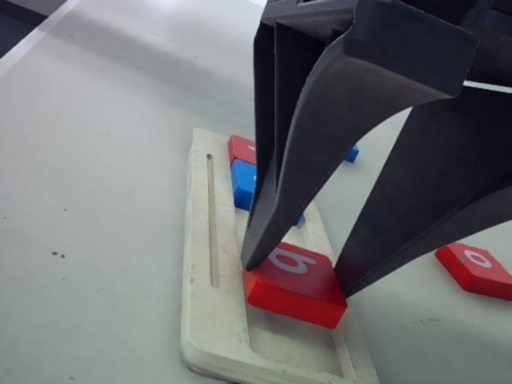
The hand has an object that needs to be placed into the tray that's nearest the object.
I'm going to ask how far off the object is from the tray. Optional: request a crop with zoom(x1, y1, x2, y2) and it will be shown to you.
zoom(190, 124, 450, 384)
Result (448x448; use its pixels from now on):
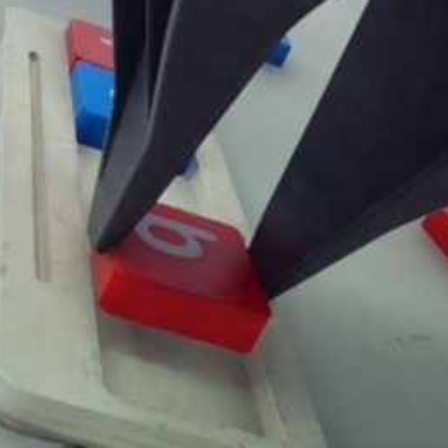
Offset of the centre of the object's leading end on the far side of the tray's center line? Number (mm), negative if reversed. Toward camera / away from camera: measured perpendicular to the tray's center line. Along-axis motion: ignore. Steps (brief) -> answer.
Bottom at (165, 285), tray at (160, 249)
Gap along the axis ≈ 2.1 mm
Pushed straight in, it lands at (161, 293)
Its miss has a component of 39.3 px to the near side
Scale that way ≈ 2.36 px/mm
Offset = 39.3 / 2.36 = 16.7 mm
So: -16.7
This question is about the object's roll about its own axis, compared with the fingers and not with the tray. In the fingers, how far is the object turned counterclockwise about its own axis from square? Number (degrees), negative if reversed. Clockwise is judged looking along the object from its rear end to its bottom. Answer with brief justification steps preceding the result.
Across its bottom, its midline runs from (91, 263) to (236, 307)
Square in the fingers, that would run from (91, 262) to (237, 307)
So it's rolled about 1° counterclockwise
So: 1
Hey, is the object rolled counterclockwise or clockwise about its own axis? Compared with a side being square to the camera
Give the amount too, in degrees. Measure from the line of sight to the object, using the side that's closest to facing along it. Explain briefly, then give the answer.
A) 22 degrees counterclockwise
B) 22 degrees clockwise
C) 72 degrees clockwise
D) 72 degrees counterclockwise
Across its bottom, its midline runs from (91, 263) to (236, 307)
Square to the camera, that would run from (94, 248) to (237, 323)
So it's rolled about 22° counterclockwise
So: A
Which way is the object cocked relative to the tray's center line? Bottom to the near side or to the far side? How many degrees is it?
Near side, 1 degree
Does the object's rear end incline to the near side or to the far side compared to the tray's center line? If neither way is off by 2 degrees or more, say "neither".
neither
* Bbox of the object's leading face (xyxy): [85, 220, 253, 357]
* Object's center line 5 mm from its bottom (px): (175, 265)
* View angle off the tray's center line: 62 degrees
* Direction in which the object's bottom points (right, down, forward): [-0.39, 0.84, 0.37]
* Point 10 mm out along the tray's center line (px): (180, 211)
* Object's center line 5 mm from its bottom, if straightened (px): (175, 265)
